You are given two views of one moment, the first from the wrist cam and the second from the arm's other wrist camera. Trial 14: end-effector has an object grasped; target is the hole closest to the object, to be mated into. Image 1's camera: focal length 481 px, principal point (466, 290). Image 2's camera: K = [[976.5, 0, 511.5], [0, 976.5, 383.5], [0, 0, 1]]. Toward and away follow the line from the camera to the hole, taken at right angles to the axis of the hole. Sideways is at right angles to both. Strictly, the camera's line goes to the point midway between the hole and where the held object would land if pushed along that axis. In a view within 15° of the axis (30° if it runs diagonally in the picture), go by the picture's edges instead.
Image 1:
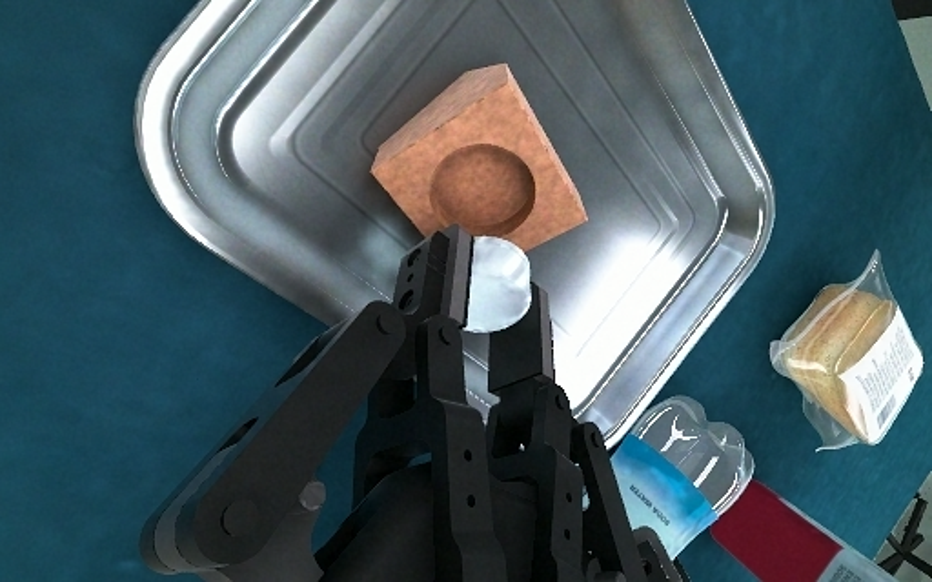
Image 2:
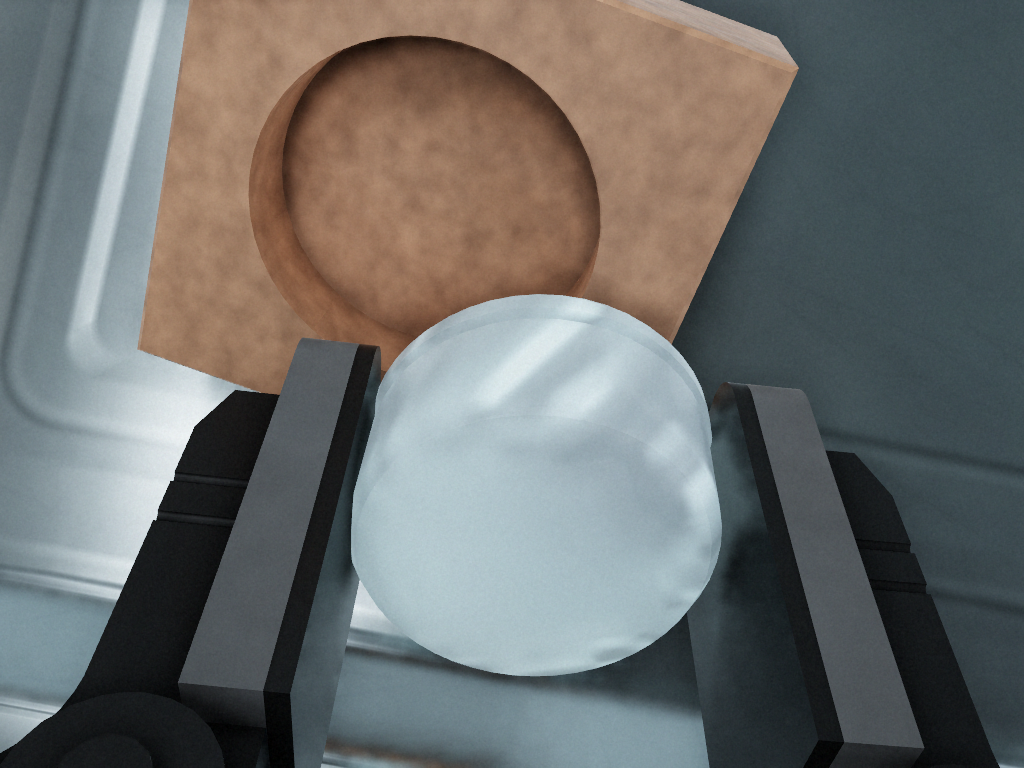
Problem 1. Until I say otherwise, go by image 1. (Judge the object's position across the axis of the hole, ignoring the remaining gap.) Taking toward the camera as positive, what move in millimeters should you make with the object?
21.4 mm

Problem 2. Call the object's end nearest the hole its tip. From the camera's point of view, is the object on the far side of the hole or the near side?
The far side

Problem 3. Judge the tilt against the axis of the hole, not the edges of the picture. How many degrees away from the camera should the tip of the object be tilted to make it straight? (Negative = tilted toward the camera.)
9°
